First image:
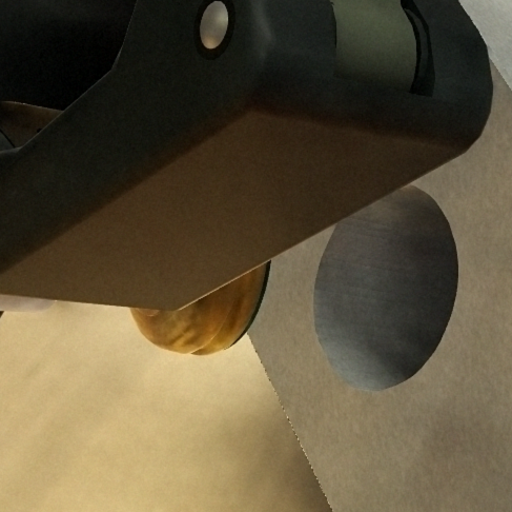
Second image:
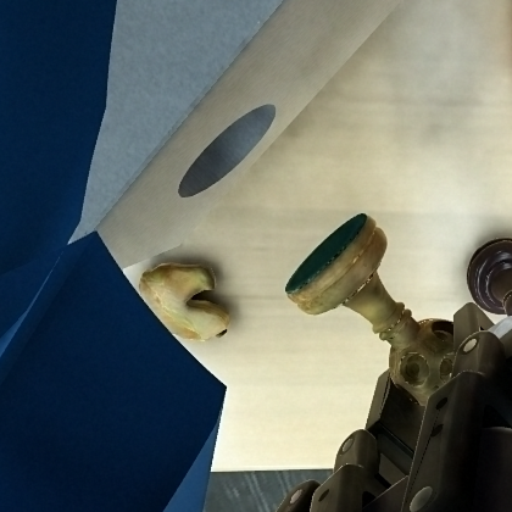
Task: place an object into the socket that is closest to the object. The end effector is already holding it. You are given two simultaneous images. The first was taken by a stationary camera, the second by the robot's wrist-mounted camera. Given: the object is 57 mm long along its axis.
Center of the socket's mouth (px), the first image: [382, 288]
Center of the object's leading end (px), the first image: [224, 248]
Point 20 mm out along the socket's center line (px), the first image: [286, 270]
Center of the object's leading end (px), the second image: [323, 251]
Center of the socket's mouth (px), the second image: [229, 151]
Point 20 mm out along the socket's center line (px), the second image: [286, 211]
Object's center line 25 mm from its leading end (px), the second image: [386, 316]
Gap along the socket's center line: 34 mm
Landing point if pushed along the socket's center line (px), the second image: [226, 149]
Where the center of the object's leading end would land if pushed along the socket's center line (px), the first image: [394, 280]
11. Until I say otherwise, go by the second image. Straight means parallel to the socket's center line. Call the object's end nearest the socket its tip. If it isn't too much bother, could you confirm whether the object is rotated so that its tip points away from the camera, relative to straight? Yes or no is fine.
No
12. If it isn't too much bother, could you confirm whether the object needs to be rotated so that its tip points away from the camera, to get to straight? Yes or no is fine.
Yes
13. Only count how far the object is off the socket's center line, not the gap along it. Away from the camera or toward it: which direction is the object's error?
Toward the camera.
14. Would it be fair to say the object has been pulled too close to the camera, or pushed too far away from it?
pulled
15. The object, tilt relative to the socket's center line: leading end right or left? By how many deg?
0 degrees
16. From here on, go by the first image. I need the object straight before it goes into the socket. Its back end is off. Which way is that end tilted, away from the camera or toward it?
Away from the camera.
